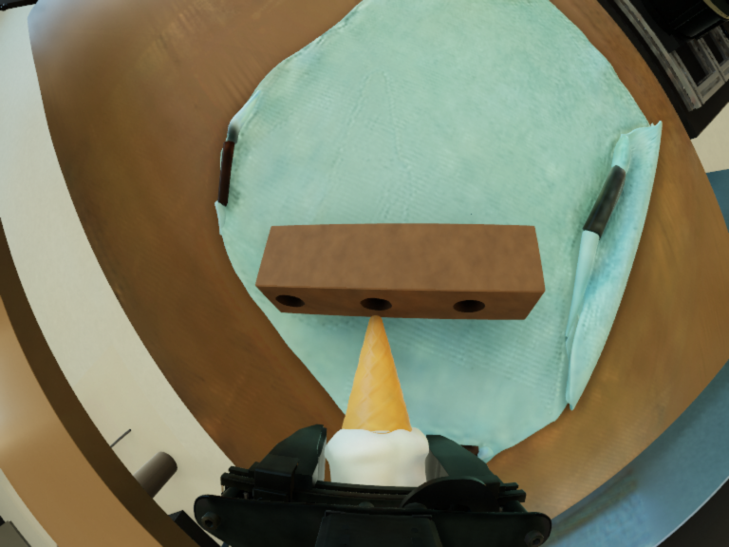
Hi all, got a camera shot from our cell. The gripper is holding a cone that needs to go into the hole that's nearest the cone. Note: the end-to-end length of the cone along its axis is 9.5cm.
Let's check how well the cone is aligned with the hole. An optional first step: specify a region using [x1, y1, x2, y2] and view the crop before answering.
[330, 270, 460, 400]
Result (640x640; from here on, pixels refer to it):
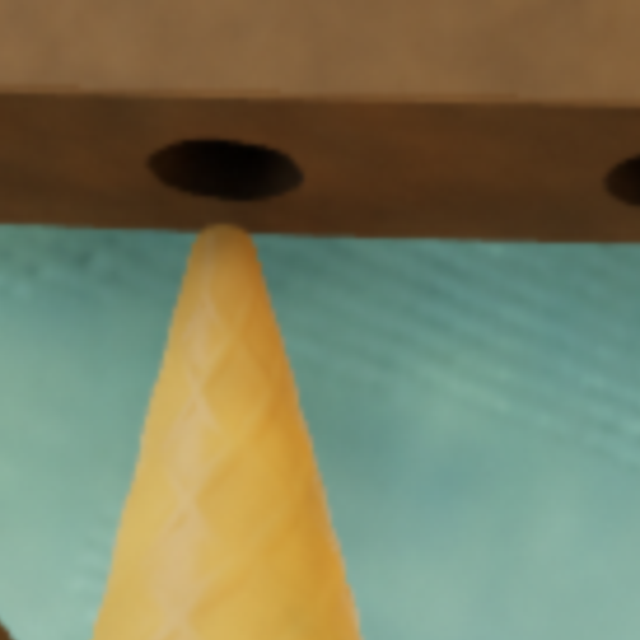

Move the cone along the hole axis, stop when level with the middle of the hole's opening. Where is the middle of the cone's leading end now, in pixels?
(225, 201)

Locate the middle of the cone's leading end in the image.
(222, 227)

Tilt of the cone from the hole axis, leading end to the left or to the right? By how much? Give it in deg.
left, 6 degrees

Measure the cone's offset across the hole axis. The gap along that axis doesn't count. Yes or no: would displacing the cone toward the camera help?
Yes

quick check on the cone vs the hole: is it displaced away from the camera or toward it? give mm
away from the camera, 8 mm

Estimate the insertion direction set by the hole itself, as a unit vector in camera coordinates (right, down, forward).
[0.10, -0.88, 0.46]

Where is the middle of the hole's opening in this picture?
(225, 171)

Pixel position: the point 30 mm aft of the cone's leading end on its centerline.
(226, 540)

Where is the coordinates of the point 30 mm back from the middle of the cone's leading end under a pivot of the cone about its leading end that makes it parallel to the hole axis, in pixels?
(192, 541)

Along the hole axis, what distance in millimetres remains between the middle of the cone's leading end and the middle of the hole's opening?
3 mm
